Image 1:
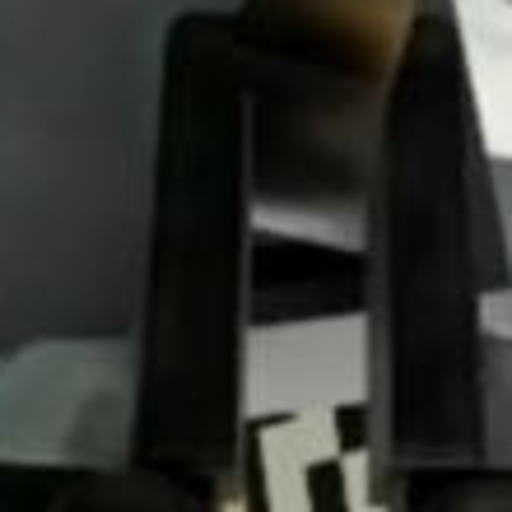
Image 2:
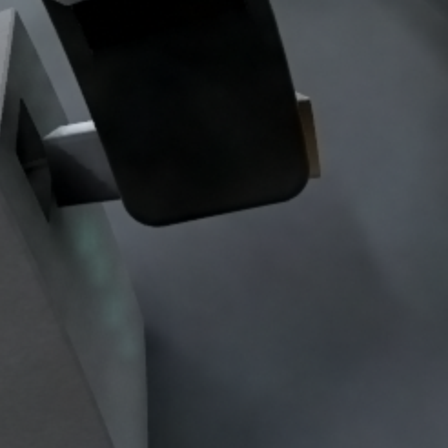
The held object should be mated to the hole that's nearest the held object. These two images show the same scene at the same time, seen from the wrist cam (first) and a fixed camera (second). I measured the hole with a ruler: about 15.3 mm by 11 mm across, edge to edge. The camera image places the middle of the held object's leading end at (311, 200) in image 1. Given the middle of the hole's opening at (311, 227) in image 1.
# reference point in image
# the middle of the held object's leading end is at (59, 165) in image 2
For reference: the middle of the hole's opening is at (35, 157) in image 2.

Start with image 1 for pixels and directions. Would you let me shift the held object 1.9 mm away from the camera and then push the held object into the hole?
No. That move goes the wrong way. Tilt the held object's rear end 4° left and 6° toward the camera, pivoting on its leading end. Twist it 23° counterclockwise, as seen from its rear end. Shift the held object 1.9 mm toward the camera. Then guide it straight in.
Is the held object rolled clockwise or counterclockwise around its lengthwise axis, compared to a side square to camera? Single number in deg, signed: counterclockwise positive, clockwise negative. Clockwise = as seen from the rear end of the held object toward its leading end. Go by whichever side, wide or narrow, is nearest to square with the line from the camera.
-11
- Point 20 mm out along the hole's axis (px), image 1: (305, 149)
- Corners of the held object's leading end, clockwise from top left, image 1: (259, 146), (386, 178), (365, 255), (234, 221)
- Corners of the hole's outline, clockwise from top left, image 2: (20, 95), (51, 162), (49, 226), (14, 152)
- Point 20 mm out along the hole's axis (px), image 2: (185, 114)
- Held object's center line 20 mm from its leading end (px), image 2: (214, 143)
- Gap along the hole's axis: 2.7 mm
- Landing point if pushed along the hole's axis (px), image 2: (40, 170)
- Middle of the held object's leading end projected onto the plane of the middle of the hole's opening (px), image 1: (311, 209)
